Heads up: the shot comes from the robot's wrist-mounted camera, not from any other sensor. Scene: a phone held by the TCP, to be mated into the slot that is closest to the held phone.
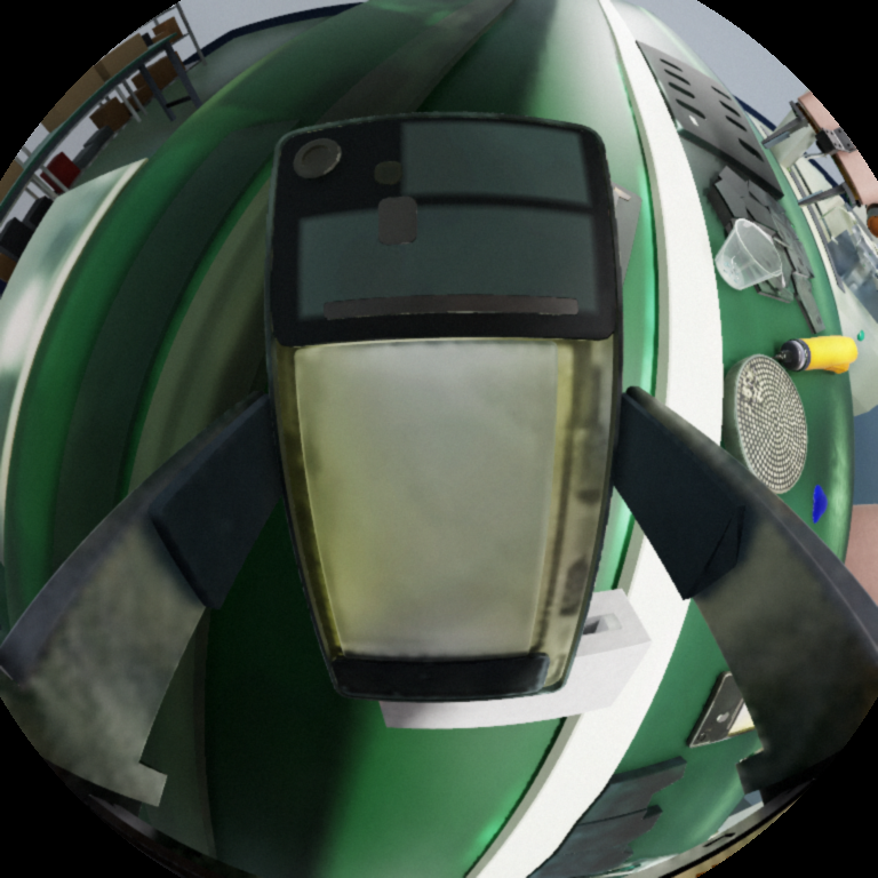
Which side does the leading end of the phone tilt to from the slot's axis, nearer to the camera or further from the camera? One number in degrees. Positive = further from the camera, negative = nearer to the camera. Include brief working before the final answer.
If it were straight, the phone would be seen about 29° from end-on
It's seen about 35° from end-on
Its back end leans 35 - 29 = 6° further from the camera, so its leading end points nearer to the camera
Final answer: -6
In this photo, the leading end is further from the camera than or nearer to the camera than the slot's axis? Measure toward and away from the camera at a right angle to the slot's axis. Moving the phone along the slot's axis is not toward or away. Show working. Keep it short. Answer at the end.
Leading end at [451, 694], slot at [520, 634]
Gap along the axis ≈ 3.6 mm
Pushed straight in, it lands at [451, 699]
Its miss has a component of 72.7 px nearer to the camera
Scale that way ≈ 2.1 px/mm
Offset = 72.7 / 2.1 = 34.6 mm
Final answer: nearer
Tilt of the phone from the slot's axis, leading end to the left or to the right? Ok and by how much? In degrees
right, 3°
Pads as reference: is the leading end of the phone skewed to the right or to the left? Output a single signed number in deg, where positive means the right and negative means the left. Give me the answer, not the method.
1
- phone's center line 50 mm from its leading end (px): [450, 584]
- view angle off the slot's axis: 39°
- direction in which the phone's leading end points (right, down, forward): [0.02, 0.97, 0.24]
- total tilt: 6°
